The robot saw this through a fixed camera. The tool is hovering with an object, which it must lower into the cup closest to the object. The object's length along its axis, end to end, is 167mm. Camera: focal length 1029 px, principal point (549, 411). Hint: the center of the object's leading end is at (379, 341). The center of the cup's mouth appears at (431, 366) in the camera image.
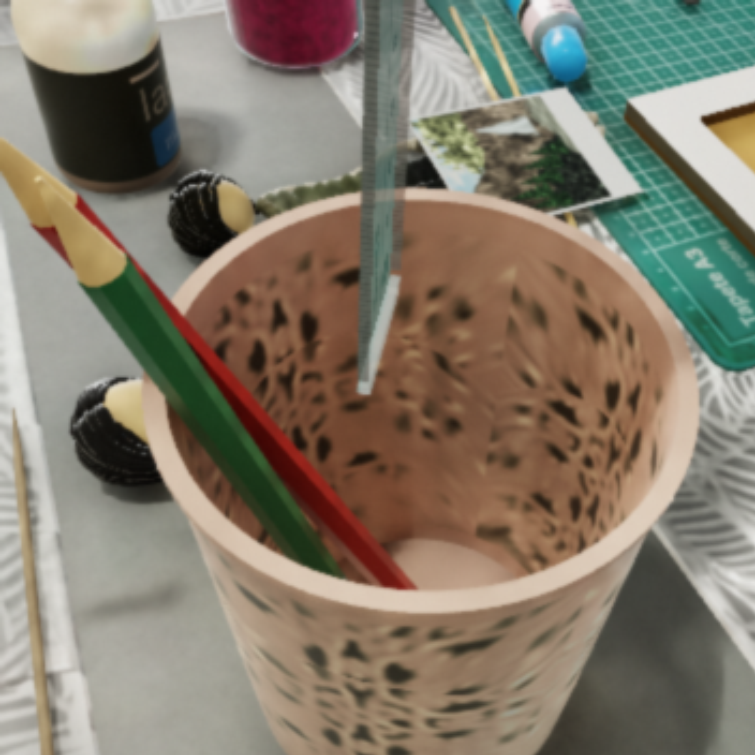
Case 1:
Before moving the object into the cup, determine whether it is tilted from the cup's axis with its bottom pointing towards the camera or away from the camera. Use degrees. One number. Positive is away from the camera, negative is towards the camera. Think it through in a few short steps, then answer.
If it were straight, the object would be seen about 42° from end-on
It's seen about 49° from end-on
Its upper end leans 49 - 42 = 7° away from the camera, so its bottom points towards the camera
Final answer: -7
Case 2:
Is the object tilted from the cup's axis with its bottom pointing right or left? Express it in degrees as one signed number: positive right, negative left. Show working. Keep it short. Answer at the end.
Bottom at (379, 341)
50 mm back along its center line: (390, 65)
If it were straight, that would be at (377, 86)
The difference has a component of 12.1 px right
At about 7.58 px/mm, that's 12.1 / 7.58 = 1.6 mm
Its upper end leans asin(1.6 / 50) = 2° that way, so its bottom points left
Final answer: -2
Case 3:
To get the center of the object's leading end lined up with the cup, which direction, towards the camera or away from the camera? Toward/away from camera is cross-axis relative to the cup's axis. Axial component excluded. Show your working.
Bottom at (379, 341), cup at (431, 366)
Gap along the axis ≈ 2.1 mm
Pushed straight in, it lands at (379, 349)
Its miss has a component of 14.9 px away from the camera
Scale that way ≈ 4.4 px/mm
Offset = 14.9 / 4.4 = 3.4 mm
Final answer: towards
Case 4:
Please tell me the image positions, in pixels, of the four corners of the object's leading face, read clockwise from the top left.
(389, 289), (399, 291), (368, 400), (357, 398)
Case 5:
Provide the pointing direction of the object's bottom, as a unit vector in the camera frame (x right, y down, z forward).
[-0.14, 0.70, 0.70]
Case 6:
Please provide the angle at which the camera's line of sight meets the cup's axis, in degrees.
41 degrees
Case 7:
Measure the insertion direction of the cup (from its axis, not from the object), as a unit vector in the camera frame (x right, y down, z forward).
[-0.12, 0.62, 0.77]
